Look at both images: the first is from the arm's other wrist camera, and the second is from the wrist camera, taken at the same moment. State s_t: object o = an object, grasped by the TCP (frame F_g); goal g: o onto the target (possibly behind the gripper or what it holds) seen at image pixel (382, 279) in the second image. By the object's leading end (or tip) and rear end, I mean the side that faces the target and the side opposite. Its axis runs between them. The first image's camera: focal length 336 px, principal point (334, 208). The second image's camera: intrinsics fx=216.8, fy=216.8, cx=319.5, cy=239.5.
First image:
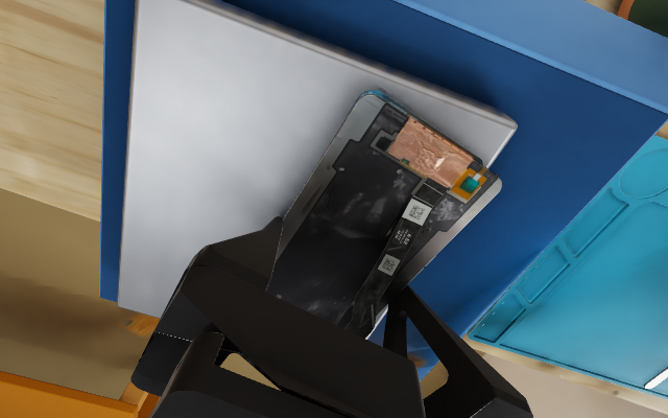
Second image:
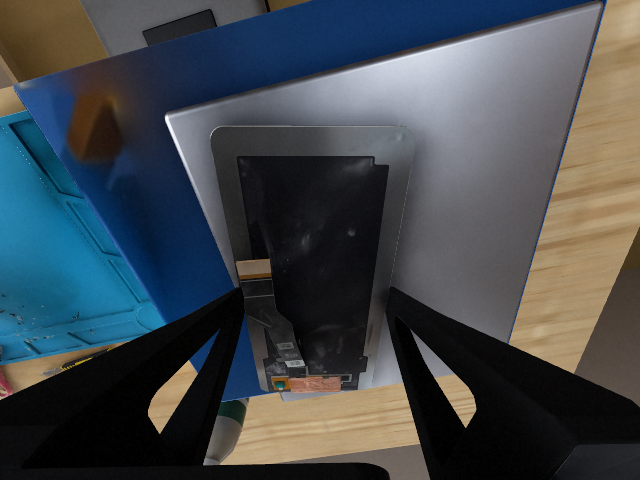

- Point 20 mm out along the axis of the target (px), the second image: (396, 306)

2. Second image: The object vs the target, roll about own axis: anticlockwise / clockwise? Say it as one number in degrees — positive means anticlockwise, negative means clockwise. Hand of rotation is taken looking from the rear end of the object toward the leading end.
-10

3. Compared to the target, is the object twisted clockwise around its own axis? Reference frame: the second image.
Yes
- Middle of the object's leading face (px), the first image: (340, 260)
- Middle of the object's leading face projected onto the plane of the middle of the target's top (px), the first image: (340, 256)

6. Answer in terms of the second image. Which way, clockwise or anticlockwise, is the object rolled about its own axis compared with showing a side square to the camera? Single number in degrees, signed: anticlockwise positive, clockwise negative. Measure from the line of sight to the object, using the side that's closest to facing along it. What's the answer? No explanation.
0

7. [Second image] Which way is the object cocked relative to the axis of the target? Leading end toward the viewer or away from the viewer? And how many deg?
Toward, 1°
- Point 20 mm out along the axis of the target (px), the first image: (264, 262)
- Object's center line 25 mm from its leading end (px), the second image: (315, 339)
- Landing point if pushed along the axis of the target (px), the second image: (315, 294)

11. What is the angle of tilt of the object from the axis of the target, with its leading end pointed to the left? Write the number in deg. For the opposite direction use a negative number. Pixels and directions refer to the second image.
-1

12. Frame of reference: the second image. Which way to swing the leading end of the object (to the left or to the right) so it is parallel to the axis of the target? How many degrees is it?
Left, 1°
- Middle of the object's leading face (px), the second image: (315, 298)
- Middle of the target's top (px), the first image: (273, 237)
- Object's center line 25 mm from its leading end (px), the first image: (338, 295)

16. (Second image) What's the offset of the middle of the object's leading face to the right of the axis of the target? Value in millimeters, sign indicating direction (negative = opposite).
-36

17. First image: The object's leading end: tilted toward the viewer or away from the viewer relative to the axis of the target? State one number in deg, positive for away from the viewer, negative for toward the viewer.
1

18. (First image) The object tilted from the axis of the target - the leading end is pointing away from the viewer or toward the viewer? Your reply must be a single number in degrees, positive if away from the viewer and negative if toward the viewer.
1

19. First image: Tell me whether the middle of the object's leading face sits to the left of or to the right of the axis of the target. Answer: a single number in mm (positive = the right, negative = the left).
36

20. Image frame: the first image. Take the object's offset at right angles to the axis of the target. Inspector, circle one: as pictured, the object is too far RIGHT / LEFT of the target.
Right
